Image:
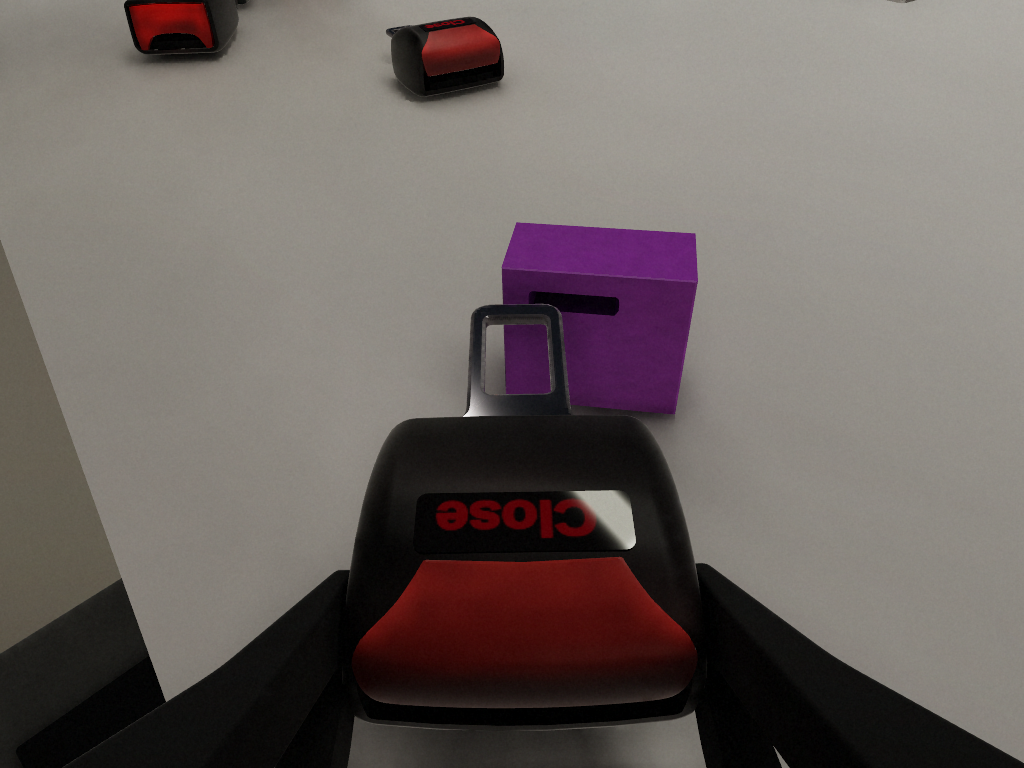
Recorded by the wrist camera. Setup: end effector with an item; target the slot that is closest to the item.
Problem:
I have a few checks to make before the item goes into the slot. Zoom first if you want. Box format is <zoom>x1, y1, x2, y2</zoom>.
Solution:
<zoom>260, 70, 760, 570</zoom>
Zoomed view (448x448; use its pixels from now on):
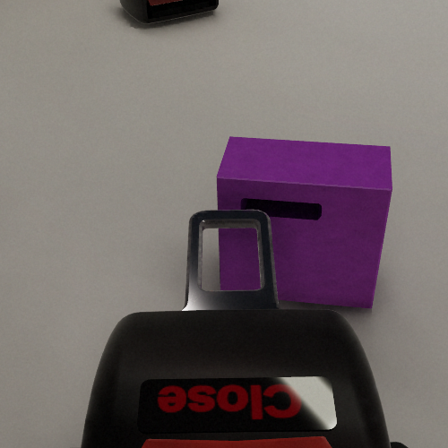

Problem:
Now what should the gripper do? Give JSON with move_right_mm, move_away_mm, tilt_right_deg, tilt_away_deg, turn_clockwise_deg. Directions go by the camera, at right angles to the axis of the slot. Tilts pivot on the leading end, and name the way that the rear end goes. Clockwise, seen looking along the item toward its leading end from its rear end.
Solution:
{"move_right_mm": 12.9, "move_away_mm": 8.1, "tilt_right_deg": -10, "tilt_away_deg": -2, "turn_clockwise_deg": -1}

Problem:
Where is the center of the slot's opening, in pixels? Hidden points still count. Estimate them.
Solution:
[280, 209]

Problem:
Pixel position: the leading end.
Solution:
[229, 213]

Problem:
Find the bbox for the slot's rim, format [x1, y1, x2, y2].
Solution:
[240, 197, 322, 220]

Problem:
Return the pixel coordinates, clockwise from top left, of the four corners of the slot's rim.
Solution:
[240, 197], [322, 204], [320, 220], [240, 214]

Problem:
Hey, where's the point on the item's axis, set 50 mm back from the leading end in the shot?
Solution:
[233, 374]

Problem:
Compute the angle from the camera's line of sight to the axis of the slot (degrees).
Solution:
34 degrees

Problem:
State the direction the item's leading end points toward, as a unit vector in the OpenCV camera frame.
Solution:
[-0.01, -0.70, 0.71]

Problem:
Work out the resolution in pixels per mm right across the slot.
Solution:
3.6

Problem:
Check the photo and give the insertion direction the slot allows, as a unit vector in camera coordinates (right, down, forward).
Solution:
[0.16, -0.64, 0.75]

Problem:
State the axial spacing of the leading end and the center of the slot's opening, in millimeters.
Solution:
18.4 mm

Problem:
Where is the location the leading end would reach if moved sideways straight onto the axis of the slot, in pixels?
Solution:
[273, 249]

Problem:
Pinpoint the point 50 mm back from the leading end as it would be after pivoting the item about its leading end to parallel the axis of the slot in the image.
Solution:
[187, 361]

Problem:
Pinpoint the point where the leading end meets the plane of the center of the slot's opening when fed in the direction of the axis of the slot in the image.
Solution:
[240, 174]

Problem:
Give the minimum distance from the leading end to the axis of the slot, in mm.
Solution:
15.2 mm
